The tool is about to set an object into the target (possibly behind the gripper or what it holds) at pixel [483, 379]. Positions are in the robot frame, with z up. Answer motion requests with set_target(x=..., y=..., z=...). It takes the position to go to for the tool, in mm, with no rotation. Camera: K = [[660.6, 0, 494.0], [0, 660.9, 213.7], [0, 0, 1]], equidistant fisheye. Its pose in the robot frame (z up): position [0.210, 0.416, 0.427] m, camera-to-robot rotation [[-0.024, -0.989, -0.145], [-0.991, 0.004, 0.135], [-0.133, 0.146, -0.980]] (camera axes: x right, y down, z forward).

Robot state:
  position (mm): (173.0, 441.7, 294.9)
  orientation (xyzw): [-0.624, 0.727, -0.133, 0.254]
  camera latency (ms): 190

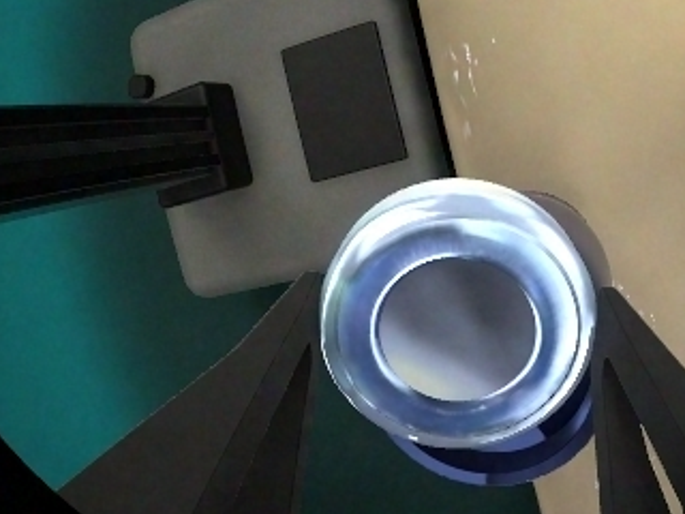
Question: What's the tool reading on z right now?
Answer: 294.9
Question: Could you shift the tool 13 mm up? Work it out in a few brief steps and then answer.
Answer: Now at (173.0, 441.7, 294.9)
Move by (0.0, 0.0, 13.0)
x: 173.0 + 0.0 = 173.0
y: 441.7 + 0.0 = 441.7
z: 294.9 + 13.0 = 307.9
=> set_target(x=173.0, y=441.7, z=307.9)
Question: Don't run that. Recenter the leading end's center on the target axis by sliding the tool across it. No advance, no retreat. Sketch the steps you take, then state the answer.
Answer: Now at (173.0, 441.7, 294.9)
Move by (-29.9, -0.9, 0.0)
x: 173.0 - 29.9 = 143.1
y: 441.7 - 0.9 = 440.8
z: 294.9 + 0.0 = 294.9
=> set_target(x=143.1, y=440.8, z=294.9)
